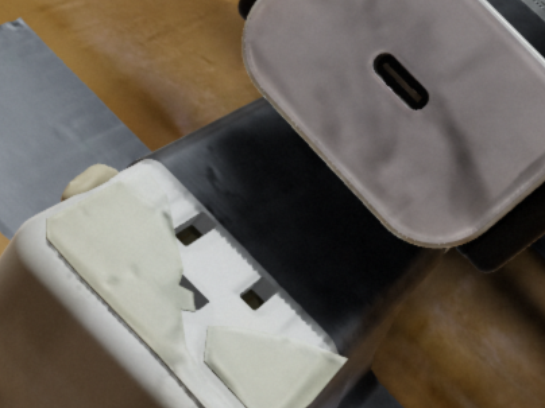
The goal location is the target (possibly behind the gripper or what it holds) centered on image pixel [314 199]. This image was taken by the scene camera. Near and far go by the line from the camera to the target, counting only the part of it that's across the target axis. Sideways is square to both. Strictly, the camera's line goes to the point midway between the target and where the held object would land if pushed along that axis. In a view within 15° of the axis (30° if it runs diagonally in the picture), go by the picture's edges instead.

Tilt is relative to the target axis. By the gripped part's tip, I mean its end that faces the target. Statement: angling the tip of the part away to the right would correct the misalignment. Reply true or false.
true
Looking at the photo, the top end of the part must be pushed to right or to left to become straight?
left
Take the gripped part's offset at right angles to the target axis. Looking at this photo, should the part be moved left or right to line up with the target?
It should be moved right.
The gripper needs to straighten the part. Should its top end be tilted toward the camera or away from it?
toward
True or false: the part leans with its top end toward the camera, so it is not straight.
False
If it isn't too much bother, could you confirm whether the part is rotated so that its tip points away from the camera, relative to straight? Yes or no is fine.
No
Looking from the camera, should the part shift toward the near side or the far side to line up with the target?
Far side
